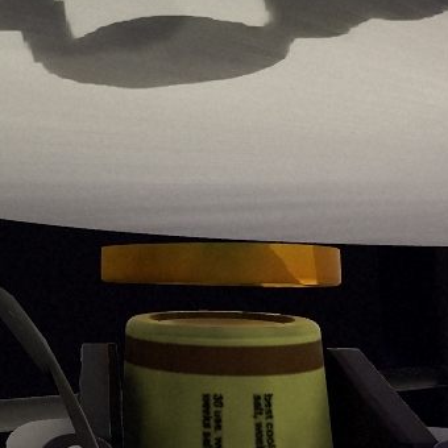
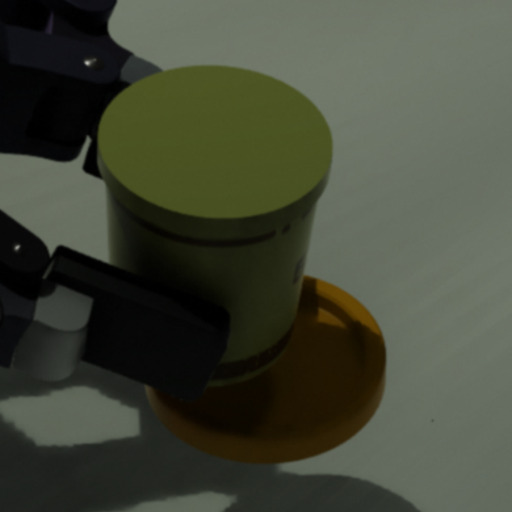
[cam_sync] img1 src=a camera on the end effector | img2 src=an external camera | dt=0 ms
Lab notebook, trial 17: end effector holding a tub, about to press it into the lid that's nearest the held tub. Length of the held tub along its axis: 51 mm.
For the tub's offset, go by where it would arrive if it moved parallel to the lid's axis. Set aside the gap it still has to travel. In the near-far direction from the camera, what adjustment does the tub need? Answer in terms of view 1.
Move it farther from the camera.
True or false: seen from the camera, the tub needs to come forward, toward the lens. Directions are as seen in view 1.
False
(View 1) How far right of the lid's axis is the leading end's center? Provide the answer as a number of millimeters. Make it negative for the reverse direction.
0.4
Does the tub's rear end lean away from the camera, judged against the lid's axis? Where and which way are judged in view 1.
yes
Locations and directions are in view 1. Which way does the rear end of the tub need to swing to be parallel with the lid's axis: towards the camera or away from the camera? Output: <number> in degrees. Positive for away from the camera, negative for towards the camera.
-4
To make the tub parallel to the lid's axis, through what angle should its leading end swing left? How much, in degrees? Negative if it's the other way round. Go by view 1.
-1
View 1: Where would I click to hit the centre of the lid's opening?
[217, 283]
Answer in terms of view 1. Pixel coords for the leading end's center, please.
[220, 317]
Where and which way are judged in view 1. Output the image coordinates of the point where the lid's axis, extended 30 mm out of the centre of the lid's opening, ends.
[220, 429]
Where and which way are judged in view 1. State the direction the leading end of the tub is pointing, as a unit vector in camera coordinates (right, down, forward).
[0.00, -0.99, 0.14]
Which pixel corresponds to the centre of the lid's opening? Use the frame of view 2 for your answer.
[265, 351]
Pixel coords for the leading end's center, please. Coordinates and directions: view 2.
[202, 326]
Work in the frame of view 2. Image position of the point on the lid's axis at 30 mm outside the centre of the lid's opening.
[263, 246]
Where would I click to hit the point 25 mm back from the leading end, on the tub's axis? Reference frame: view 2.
[207, 236]
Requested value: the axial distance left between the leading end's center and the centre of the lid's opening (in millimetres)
6.9
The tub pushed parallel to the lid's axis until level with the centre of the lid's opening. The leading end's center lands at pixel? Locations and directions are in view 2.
[202, 350]
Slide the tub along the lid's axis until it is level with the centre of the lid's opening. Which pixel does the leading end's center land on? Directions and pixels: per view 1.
[219, 282]
